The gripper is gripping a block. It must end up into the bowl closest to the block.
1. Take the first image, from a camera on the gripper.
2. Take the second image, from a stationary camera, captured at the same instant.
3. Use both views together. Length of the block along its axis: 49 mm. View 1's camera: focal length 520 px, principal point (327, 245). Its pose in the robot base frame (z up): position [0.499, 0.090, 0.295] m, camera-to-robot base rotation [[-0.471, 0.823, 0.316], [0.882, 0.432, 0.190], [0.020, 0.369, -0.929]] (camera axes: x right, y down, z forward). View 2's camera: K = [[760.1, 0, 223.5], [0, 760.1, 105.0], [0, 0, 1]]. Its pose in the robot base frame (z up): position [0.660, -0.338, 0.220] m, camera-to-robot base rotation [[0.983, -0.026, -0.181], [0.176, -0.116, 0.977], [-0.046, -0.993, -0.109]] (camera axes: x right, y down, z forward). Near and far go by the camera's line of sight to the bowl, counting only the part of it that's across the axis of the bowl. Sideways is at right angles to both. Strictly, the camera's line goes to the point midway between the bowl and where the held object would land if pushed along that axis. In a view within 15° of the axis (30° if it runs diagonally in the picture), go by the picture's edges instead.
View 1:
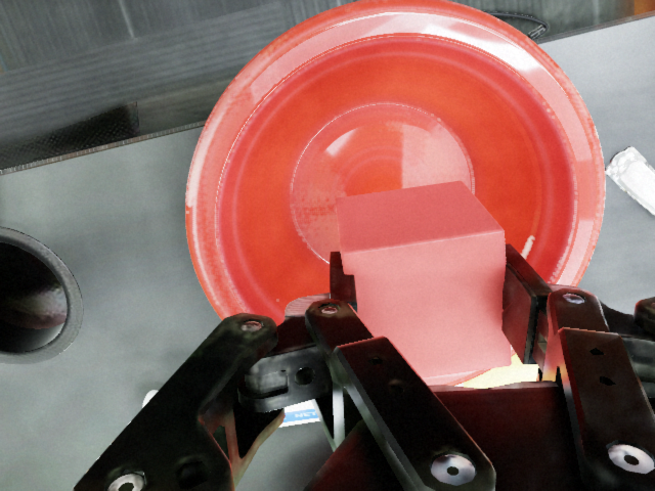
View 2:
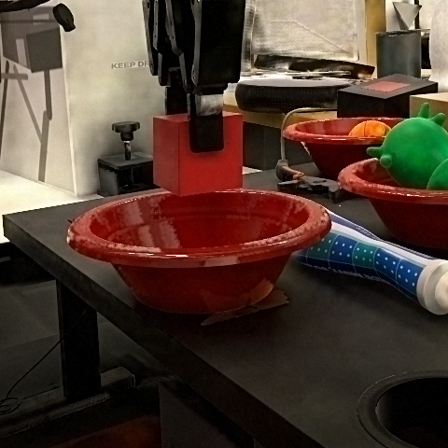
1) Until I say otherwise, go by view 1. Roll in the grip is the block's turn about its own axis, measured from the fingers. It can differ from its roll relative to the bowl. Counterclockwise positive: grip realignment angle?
-6°

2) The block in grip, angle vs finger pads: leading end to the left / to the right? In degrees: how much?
0°
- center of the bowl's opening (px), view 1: (396, 230)
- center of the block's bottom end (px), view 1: (405, 246)
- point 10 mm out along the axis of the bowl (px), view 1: (399, 238)
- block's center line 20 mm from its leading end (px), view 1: (414, 268)
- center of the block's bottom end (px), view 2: (197, 185)
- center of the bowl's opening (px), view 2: (200, 215)
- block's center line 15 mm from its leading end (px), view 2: (196, 163)
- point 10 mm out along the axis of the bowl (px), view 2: (199, 201)
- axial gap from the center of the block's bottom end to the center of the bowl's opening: 21 mm
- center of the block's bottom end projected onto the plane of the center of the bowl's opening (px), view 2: (198, 215)
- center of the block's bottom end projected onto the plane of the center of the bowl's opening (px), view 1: (397, 228)
